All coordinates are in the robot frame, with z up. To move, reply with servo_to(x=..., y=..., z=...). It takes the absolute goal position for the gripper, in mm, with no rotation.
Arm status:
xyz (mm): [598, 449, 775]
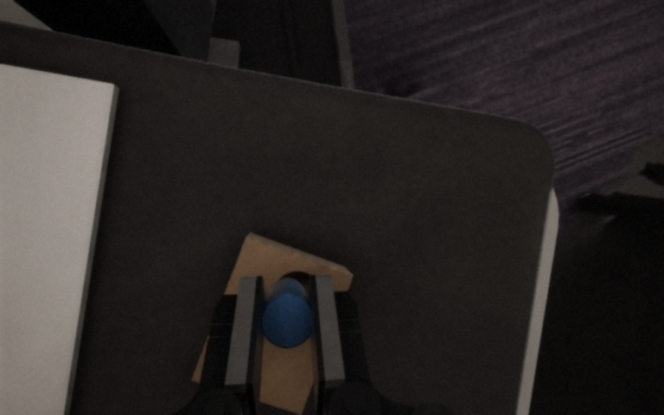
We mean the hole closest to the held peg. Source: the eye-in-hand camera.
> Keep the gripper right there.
servo_to(x=598, y=449, z=775)
